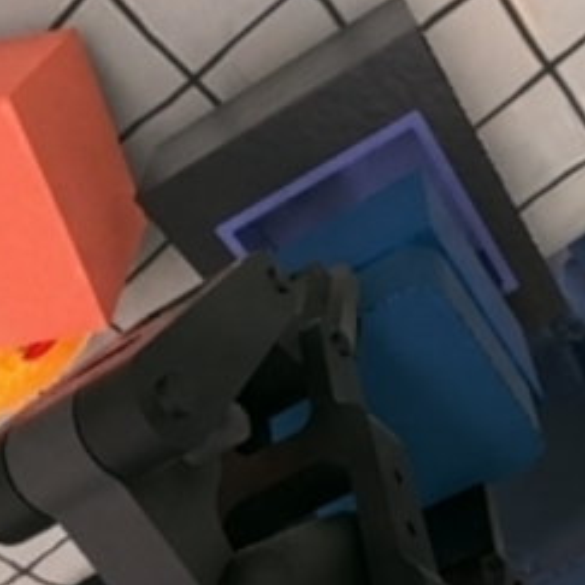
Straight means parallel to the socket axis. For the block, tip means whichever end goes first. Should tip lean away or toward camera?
toward
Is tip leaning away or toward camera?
away
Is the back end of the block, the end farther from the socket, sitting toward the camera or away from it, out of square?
Toward the camera
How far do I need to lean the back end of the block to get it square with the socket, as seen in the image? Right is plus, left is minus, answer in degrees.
4°
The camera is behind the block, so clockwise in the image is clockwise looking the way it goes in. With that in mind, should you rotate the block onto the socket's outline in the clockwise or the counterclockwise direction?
Rotate it in the clockwise direction.
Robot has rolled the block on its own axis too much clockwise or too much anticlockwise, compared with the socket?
anticlockwise
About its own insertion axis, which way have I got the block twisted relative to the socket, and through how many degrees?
Counterclockwise, through 2 degrees.
